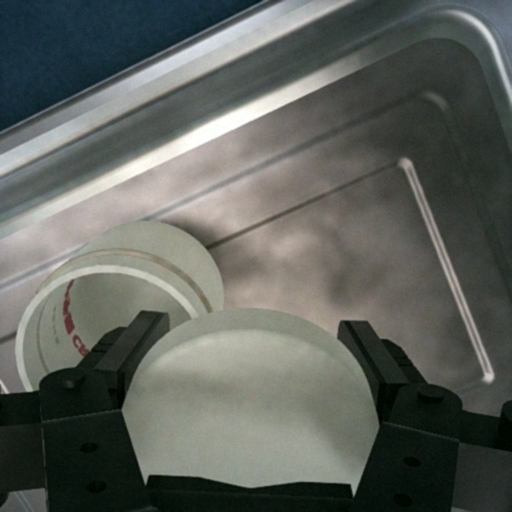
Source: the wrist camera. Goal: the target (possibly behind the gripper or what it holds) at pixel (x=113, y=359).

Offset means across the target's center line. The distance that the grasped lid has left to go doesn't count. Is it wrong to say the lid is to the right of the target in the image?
No

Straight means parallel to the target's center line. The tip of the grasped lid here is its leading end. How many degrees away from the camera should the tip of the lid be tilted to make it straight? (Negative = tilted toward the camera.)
6.4°

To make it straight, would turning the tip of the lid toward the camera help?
No

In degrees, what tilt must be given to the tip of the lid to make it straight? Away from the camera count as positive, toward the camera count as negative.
+6.4°
